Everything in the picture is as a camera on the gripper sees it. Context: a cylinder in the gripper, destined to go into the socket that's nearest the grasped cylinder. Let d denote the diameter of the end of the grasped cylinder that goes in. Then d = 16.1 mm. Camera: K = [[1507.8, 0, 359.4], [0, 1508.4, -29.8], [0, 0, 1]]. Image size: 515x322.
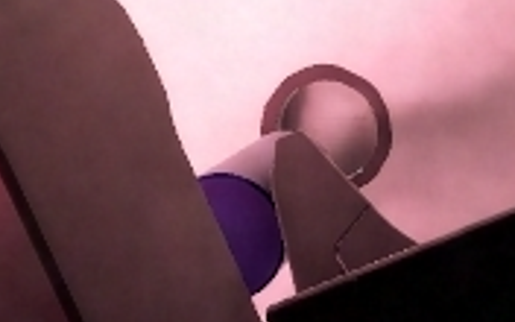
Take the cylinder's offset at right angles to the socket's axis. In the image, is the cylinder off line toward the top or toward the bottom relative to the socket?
Toward the bottom

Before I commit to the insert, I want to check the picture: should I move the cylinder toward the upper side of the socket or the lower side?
Move it toward the upper side in the picture.

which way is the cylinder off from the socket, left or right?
left

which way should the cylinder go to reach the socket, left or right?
right

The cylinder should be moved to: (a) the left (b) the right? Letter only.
b
